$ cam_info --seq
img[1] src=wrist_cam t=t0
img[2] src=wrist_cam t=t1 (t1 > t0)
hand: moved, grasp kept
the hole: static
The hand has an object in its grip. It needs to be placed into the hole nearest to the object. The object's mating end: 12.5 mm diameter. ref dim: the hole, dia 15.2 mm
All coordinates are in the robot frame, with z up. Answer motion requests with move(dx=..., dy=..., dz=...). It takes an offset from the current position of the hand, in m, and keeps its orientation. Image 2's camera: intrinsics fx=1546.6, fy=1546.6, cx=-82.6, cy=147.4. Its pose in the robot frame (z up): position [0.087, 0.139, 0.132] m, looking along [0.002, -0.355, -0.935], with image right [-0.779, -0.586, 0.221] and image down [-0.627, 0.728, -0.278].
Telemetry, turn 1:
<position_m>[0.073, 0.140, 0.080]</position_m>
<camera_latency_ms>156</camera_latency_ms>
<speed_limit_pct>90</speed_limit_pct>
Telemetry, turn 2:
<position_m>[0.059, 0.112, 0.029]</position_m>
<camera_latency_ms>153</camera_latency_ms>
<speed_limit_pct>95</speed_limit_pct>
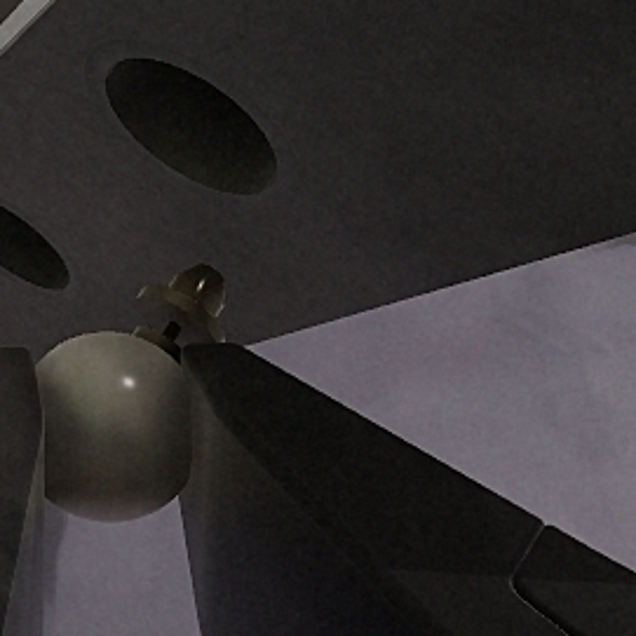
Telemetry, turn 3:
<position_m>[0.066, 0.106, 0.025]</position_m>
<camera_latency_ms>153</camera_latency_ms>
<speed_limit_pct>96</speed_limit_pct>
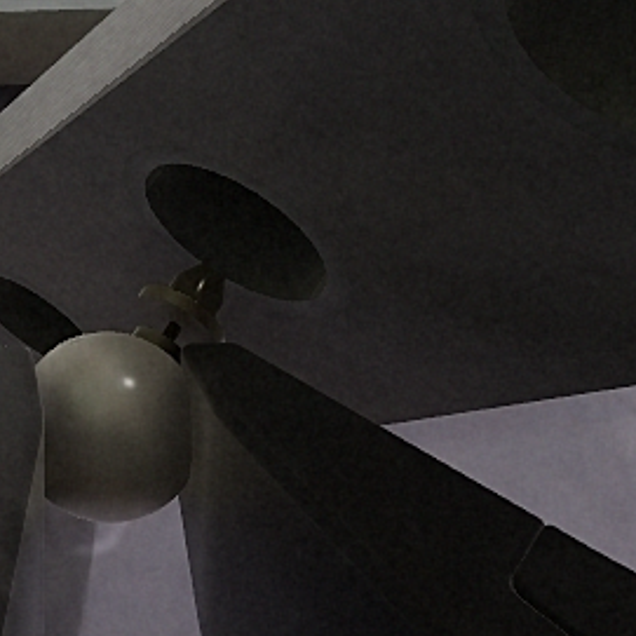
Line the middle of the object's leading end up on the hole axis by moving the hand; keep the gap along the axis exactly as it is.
move(dx=0.000, dy=0.000, dz=0.000)
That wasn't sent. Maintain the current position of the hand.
move(dx=0.000, dy=0.000, dz=0.000)
